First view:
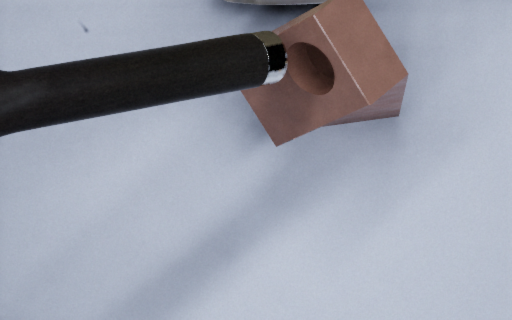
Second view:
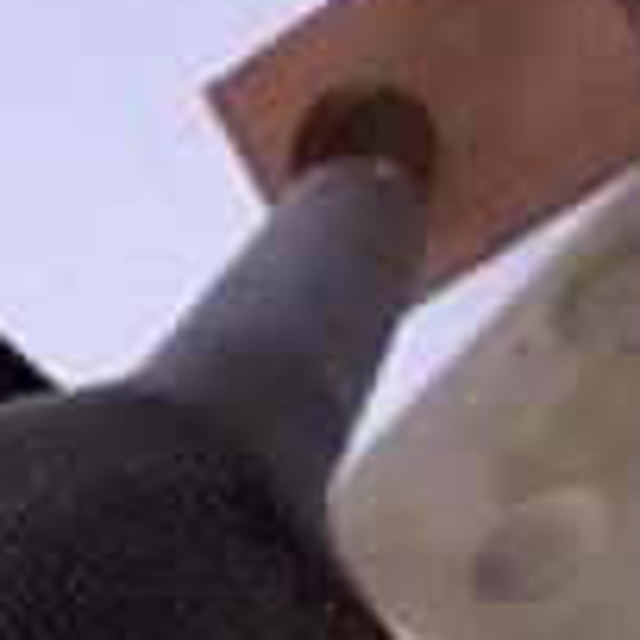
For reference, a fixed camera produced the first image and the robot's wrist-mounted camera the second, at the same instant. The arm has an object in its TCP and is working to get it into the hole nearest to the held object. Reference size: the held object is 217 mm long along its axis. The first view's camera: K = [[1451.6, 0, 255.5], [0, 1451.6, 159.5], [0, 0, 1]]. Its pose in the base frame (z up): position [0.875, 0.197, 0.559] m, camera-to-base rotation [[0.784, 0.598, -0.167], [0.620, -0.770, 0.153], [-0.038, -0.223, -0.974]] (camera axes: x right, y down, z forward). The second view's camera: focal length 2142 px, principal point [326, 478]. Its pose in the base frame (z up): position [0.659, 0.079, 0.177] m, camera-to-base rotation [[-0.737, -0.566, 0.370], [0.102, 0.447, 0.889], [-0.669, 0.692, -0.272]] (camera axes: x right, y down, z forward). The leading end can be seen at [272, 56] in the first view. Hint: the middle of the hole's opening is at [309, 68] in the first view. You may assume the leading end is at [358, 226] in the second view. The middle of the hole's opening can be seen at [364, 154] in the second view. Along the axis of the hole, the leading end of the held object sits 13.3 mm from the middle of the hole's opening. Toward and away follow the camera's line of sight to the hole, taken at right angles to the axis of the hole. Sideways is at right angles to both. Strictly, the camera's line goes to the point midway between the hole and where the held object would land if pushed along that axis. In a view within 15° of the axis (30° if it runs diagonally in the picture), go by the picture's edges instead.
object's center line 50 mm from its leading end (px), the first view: [152, 77]
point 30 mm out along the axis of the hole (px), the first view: [258, 107]
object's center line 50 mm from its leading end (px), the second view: [295, 318]
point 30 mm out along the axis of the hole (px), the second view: [274, 128]
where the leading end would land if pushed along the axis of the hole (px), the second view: [394, 234]
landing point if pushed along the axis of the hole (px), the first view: [295, 39]
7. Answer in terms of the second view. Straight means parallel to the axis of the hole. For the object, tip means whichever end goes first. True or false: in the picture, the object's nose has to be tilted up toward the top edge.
False
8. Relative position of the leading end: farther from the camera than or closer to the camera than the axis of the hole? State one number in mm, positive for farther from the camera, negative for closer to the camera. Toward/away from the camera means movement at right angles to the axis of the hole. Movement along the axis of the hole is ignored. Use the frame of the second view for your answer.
-7.0
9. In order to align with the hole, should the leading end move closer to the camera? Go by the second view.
no
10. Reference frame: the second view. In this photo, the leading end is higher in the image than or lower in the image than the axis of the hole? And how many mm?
lower, 9.2 mm
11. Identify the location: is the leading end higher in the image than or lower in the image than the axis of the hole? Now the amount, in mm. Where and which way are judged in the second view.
lower, 9.2 mm
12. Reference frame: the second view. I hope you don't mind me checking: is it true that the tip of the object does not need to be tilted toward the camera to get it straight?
No
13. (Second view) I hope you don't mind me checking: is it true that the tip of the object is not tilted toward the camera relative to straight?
Yes
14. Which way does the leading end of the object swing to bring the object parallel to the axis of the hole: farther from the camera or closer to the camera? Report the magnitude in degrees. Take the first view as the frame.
farther, 0.9°
